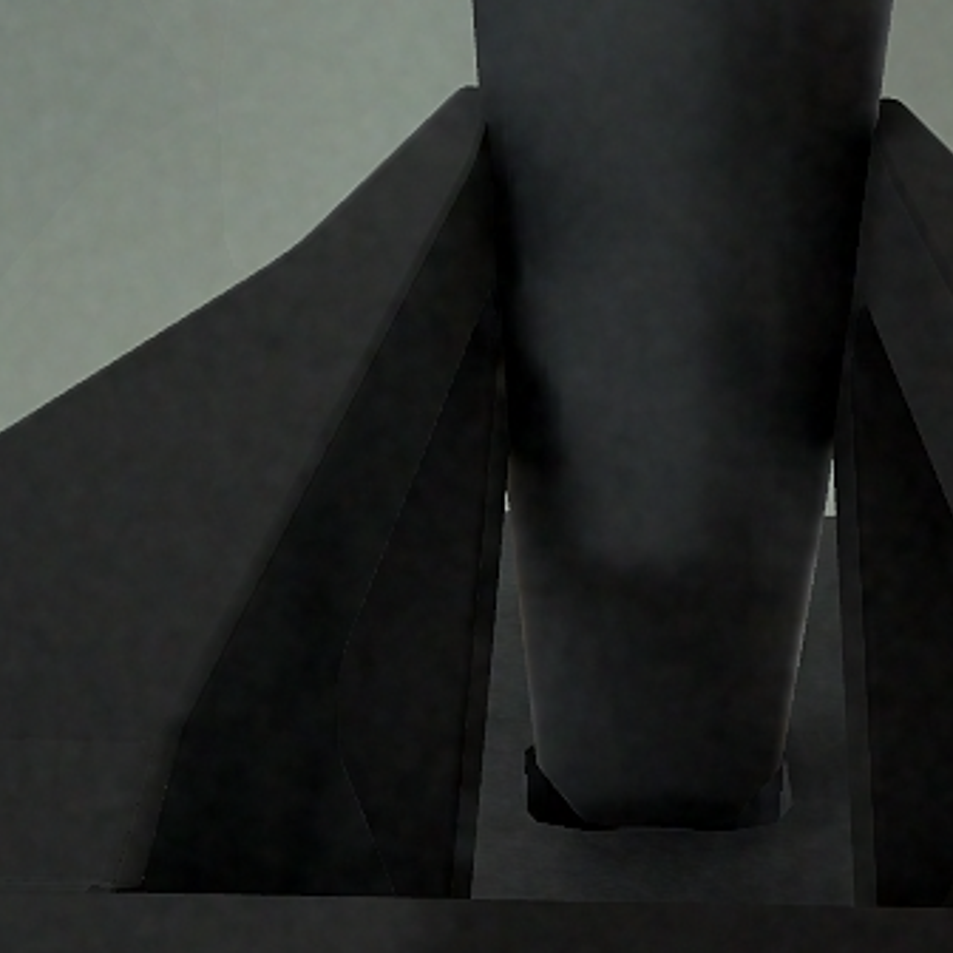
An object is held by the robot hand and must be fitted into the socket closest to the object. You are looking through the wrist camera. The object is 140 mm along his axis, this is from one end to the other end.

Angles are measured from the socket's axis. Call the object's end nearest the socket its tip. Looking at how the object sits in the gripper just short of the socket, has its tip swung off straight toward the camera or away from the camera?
Its tip has swung 11° away from the camera.
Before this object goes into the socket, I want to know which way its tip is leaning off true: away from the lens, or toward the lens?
Away from the lens
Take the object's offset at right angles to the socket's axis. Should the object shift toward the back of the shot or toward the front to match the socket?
Toward the back
